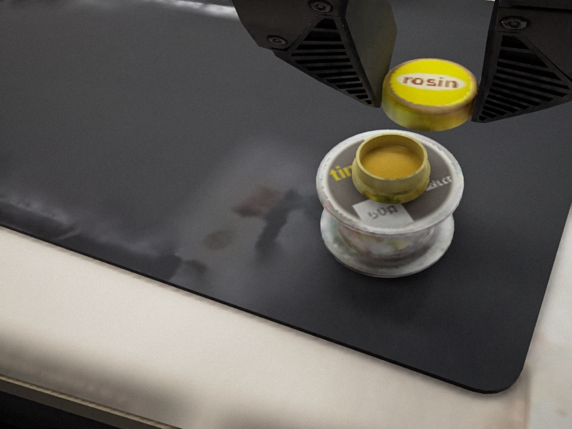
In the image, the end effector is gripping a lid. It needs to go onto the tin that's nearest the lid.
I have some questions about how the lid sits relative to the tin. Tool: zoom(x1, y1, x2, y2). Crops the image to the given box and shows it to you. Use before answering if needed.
zoom(310, 20, 540, 250)
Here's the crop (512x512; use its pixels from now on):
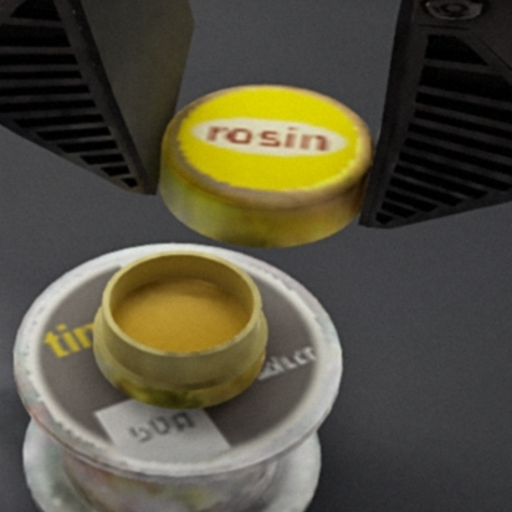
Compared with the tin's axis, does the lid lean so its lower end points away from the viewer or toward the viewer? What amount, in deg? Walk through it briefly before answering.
Lower end at [261, 183]
10 mm back along its center line: [269, 125]
If it were straight, that would be at [268, 126]
The difference has a component of 0.6 px away from the viewer
At about 4.12 px/mm, that's 0.6 / 4.12 = 0.1 mm
Its tail end leans asin(0.1 / 10) = 1° that way, so its lower end points toward the viewer
So: Toward, 1 deg
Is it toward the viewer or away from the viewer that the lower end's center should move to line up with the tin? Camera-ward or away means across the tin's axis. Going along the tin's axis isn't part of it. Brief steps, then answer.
Lower end at [261, 183], tin at [180, 301]
Gap along the axis ≈ 27.4 mm
Pushed straight on, it lands at [246, 316]
Its miss has a component of 11.7 px toward the viewer
Scale that way ≈ 4.08 px/mm
Offset = 11.7 / 4.08 = 2.9 mm
So: Away
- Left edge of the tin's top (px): [101, 296]
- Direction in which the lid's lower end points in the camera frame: [0.10, 0.66, 0.74]
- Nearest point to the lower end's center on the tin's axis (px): [188, 169]
